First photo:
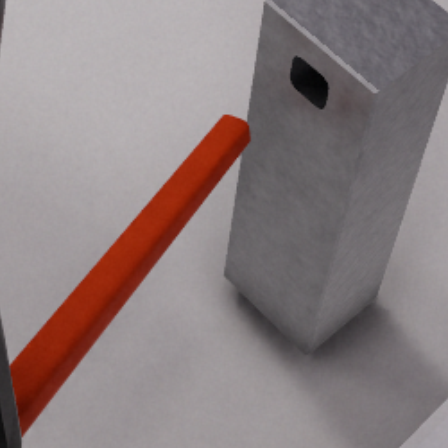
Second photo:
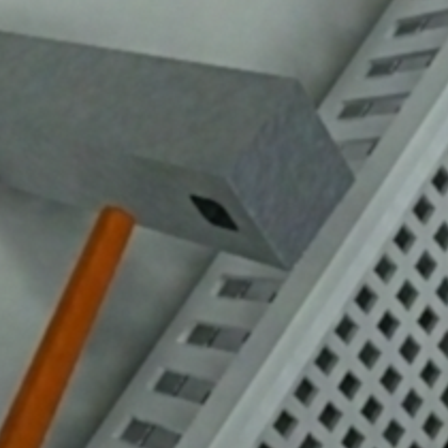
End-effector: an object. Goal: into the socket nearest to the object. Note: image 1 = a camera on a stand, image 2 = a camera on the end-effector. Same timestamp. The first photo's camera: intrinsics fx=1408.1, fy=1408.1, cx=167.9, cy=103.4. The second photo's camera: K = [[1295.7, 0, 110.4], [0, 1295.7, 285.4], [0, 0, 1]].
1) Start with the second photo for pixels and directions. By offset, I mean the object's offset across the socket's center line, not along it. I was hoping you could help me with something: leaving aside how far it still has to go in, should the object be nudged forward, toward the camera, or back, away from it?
forward
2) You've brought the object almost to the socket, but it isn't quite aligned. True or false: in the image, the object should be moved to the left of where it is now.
False
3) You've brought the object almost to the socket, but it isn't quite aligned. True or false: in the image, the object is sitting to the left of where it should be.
True
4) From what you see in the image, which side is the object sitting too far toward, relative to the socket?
The left
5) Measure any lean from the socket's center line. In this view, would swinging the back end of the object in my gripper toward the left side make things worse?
No
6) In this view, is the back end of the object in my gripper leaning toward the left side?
No
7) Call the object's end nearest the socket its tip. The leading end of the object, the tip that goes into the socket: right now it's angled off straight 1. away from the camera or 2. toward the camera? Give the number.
2
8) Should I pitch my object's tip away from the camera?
Yes.
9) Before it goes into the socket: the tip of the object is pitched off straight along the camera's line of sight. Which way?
Toward the lens
